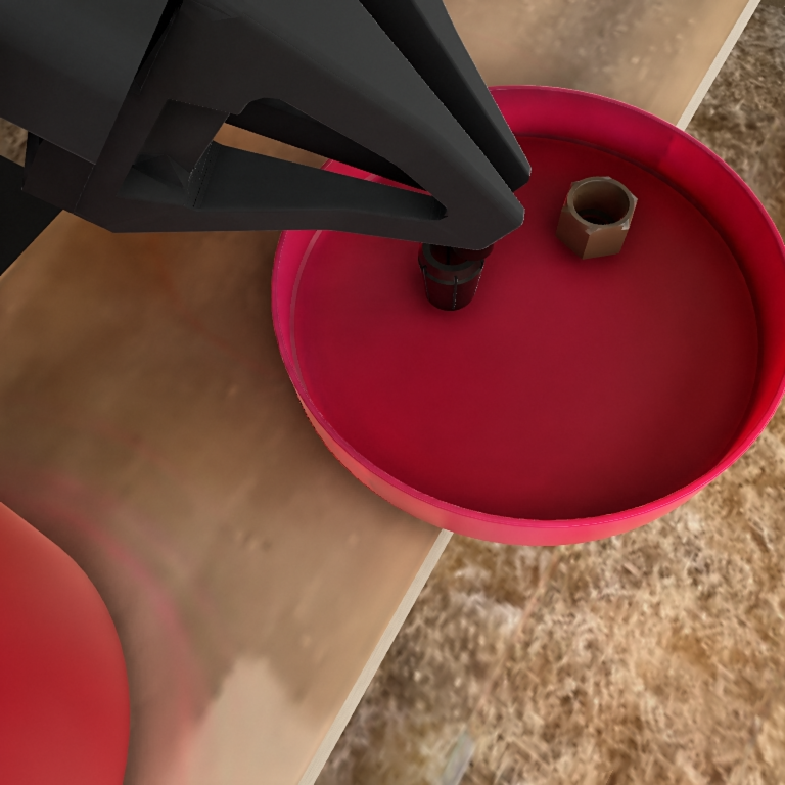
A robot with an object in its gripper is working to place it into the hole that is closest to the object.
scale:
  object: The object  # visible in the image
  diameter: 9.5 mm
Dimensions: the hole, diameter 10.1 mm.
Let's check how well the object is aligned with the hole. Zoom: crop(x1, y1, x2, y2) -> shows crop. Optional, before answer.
crop(400, 150, 550, 300)
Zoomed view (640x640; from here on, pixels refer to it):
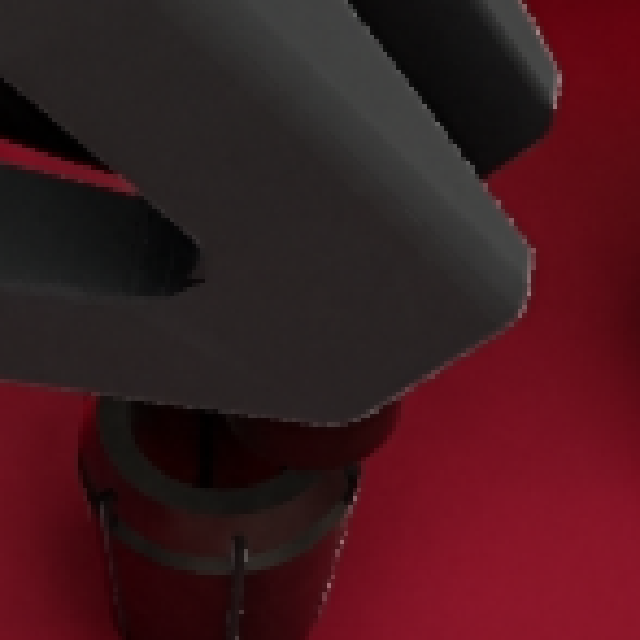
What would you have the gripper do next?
Shift the object 4.8 mm left and 1.1 mm to the far side. Then push it straight in.
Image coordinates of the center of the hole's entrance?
[221, 411]
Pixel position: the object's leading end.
[312, 400]
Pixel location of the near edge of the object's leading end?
[308, 476]
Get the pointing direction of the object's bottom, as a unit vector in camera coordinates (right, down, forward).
[0.06, 0.41, 0.91]
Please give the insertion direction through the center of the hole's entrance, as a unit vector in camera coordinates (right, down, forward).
[0.04, 0.43, 0.90]
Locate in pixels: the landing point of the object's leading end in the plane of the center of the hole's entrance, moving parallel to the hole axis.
[309, 433]
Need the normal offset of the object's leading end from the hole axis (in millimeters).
4.9 mm
